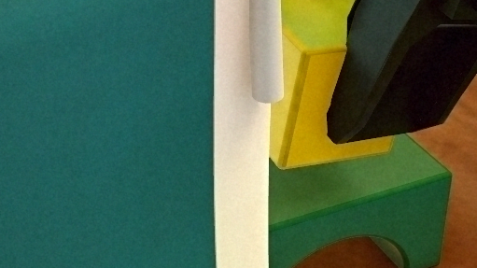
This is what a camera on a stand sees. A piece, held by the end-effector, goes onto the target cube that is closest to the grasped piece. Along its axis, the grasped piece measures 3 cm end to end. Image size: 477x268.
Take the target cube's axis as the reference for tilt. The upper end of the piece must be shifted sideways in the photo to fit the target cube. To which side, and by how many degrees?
Left, 9°
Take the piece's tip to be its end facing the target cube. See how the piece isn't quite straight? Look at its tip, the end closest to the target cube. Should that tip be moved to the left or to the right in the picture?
Right
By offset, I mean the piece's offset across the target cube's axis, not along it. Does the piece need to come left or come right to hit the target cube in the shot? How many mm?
Right, 1.8 mm
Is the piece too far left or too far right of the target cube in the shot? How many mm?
Left, 1.8 mm
